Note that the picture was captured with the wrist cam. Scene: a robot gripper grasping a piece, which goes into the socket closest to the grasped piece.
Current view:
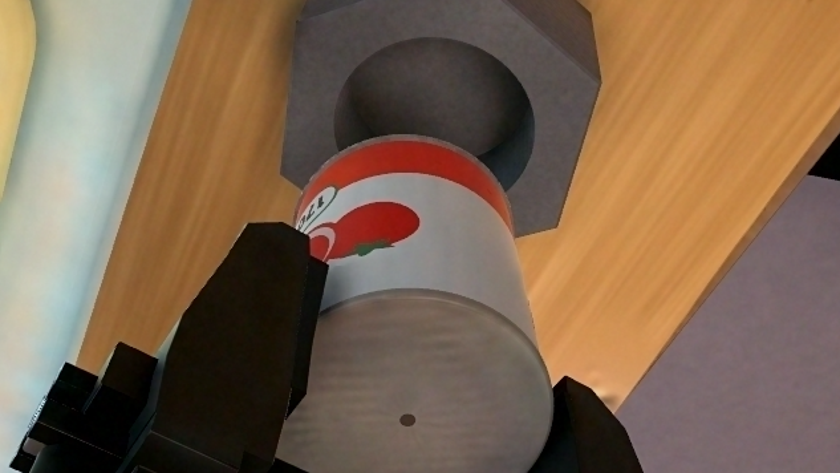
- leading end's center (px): [403, 234]
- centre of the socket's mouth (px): [433, 131]
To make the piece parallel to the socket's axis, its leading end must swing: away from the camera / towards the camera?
towards
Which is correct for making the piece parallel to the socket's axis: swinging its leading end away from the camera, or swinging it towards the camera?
towards
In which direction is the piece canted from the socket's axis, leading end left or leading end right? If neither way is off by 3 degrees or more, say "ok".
left
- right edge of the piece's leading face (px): [511, 247]
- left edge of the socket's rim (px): [333, 115]
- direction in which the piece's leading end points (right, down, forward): [-0.03, -0.49, 0.87]
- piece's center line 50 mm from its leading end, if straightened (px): [374, 404]
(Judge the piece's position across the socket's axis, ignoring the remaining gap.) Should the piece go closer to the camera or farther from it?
Closer
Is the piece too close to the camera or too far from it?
Too far
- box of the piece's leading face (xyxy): [292, 132, 513, 326]
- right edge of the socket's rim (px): [533, 147]
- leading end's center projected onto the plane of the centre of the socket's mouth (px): [418, 147]
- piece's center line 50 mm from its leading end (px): [407, 384]
